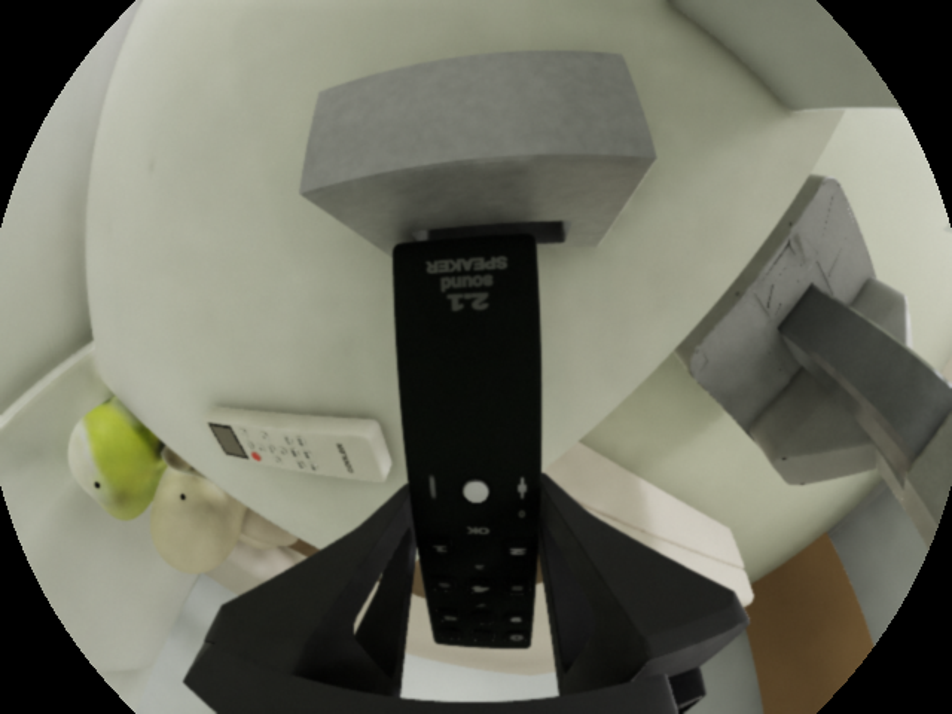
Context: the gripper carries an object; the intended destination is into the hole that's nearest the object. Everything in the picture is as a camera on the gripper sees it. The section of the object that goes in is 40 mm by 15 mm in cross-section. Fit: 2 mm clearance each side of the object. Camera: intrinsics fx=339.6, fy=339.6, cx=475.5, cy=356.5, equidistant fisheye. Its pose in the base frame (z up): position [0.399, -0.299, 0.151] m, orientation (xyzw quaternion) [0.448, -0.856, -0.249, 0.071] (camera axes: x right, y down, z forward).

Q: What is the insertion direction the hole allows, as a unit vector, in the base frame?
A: [0.75, -0.45, -0.48]
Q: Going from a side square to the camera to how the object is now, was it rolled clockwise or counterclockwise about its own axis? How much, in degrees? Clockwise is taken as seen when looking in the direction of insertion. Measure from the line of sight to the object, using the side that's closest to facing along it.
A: 8° counterclockwise
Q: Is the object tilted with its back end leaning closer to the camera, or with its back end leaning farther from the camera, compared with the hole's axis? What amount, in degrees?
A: 5° farther
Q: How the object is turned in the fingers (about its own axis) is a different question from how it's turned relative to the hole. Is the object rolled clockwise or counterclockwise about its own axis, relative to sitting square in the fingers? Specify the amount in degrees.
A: 6° counterclockwise
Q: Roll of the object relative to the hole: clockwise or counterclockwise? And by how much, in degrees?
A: 1° clockwise
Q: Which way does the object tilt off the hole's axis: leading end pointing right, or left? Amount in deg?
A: 0°
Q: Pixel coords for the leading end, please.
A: (465, 241)
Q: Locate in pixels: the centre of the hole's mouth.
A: (492, 235)
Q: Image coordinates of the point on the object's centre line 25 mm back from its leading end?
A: (468, 327)
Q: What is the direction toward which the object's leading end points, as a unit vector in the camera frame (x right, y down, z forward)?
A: [-0.04, -0.99, -0.10]
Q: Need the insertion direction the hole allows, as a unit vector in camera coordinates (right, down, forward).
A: [-0.04, -1.00, -0.01]
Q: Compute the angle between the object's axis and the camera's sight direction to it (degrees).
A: 76
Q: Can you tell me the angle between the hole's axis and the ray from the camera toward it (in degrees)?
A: 70
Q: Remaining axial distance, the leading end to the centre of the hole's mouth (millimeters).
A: 1.5 mm
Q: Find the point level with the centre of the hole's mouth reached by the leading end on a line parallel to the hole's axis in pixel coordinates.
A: (465, 237)
